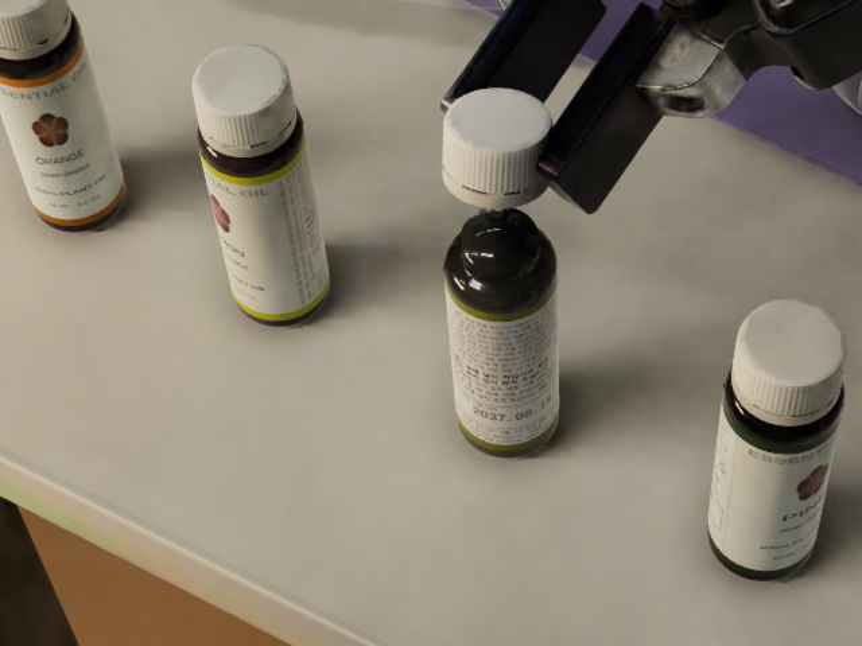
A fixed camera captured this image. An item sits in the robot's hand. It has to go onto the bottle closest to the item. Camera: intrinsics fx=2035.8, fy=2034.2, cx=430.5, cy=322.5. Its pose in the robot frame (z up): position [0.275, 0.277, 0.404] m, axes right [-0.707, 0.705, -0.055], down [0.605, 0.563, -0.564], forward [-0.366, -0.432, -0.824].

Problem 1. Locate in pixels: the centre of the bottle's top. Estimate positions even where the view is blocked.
(499, 237)

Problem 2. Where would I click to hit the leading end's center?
(496, 174)

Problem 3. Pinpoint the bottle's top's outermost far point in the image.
(498, 205)

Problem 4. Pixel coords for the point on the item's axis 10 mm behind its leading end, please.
(498, 134)

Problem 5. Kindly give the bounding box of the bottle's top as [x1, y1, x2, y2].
[460, 206, 538, 268]

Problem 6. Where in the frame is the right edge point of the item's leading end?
(551, 174)

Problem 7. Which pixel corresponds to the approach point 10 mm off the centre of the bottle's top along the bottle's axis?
(498, 207)

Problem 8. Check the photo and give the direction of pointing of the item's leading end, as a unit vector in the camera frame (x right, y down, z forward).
[0.00, 0.73, 0.69]

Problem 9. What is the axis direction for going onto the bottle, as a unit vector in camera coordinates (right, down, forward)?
[0.05, 0.56, 0.82]

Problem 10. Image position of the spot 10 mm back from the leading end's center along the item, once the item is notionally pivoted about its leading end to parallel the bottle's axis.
(495, 142)

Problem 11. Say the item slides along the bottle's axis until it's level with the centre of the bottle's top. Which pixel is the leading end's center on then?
(499, 238)

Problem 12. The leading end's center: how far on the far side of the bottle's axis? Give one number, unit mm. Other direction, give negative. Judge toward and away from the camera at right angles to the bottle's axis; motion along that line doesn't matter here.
-0.4

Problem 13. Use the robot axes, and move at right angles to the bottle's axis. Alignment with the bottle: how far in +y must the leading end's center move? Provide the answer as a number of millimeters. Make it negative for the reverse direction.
-0.3

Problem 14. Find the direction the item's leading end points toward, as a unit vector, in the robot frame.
[0.19, 0.11, -0.98]

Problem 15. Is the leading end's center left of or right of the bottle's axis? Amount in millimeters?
0.0 mm

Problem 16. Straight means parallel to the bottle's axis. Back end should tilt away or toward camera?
toward

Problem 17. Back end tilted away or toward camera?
away

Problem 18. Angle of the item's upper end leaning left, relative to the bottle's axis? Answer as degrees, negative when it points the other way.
-3

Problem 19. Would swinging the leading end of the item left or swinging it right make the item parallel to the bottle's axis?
right

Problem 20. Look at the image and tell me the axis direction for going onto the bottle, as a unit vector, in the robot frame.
[0.00, 0.00, -1.00]

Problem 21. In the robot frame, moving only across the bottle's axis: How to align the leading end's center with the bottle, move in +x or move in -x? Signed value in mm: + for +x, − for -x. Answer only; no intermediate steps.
-0.3
